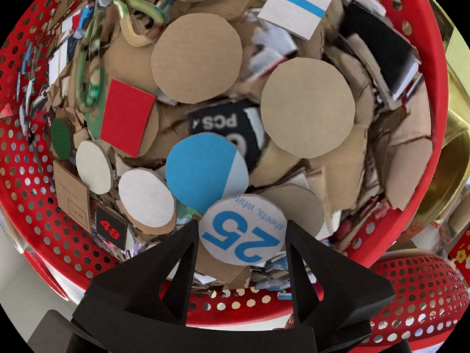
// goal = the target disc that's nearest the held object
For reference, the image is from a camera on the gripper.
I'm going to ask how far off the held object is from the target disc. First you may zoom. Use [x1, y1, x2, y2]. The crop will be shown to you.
[160, 70, 410, 320]
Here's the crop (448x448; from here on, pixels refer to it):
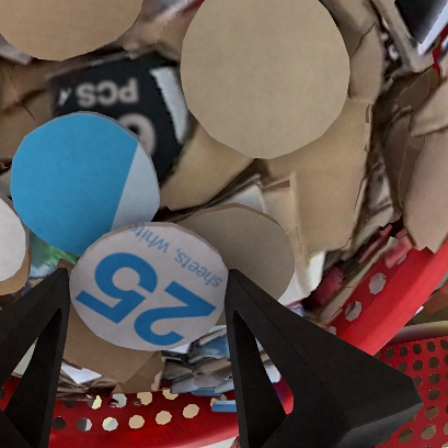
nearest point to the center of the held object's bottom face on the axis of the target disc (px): [224, 283]
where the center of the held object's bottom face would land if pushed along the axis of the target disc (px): [150, 284]
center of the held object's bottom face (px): [149, 291]
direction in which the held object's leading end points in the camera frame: [0.03, -0.32, 0.95]
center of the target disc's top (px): [223, 276]
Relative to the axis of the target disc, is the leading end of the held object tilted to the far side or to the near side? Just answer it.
far side
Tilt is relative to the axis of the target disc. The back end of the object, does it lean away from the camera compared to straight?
No
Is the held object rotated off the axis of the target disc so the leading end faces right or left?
left
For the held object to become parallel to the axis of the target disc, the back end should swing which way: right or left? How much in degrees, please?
left, 6°
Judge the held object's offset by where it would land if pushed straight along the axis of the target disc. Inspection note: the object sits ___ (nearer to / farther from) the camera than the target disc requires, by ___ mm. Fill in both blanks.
Farther from, 3.1 mm
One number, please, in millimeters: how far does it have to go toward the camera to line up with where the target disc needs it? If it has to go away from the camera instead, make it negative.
+3.1 mm
